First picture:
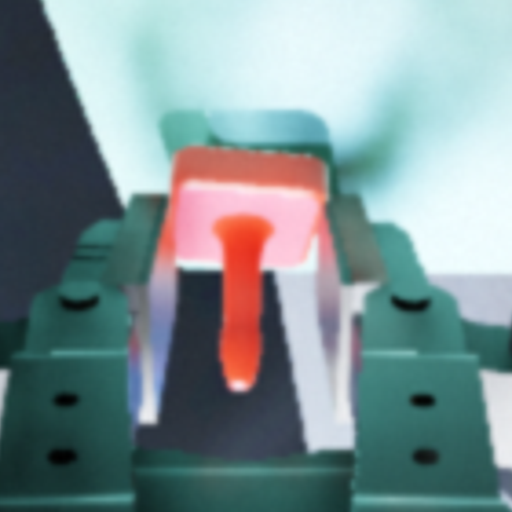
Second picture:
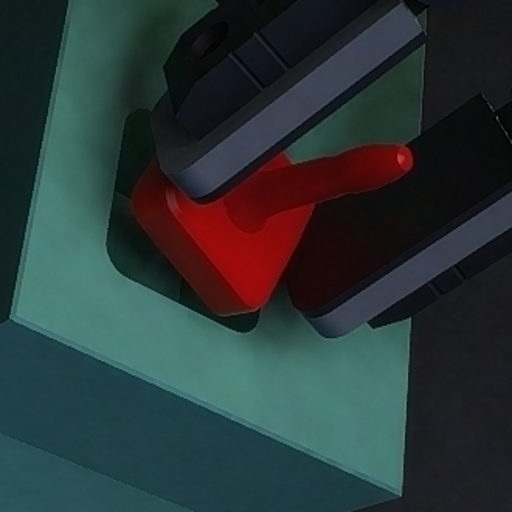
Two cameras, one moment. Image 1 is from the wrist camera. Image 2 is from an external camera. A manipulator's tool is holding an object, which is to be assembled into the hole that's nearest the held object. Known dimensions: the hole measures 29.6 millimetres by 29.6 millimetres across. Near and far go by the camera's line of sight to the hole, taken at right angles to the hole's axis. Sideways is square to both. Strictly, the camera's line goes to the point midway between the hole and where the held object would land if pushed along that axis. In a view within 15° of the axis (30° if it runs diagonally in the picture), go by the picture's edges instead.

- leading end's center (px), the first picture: (243, 190)
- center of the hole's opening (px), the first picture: (252, 172)
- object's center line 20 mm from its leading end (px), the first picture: (241, 293)
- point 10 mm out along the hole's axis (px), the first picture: (241, 215)
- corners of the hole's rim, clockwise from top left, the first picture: (151, 110), (325, 109), (346, 228), (191, 225)
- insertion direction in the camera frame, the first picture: [0.16, -0.66, 0.73]
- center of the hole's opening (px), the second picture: (193, 220)
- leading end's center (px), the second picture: (207, 207)
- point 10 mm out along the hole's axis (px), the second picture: (236, 195)
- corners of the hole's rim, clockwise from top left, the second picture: (128, 97), (273, 180), (256, 342), (101, 265)
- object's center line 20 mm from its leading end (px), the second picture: (310, 182)
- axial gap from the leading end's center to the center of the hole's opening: 4 mm
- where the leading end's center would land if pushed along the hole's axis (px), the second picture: (189, 218)
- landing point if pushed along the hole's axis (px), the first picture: (248, 172)

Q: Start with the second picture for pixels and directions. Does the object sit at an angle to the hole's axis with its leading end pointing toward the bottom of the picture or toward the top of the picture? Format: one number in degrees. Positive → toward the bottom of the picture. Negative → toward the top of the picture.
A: -12

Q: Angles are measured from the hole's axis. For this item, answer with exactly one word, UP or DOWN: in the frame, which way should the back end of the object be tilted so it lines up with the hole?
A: UP

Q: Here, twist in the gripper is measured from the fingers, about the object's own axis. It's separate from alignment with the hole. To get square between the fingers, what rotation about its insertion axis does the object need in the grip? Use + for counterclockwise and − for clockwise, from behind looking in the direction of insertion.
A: 7°

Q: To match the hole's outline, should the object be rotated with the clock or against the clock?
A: against

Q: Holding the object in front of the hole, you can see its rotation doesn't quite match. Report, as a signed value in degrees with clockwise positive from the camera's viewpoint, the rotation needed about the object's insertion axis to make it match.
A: -19 degrees

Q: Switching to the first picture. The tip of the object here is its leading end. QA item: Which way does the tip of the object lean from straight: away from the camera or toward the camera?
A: The tip leans 5° toward the camera.
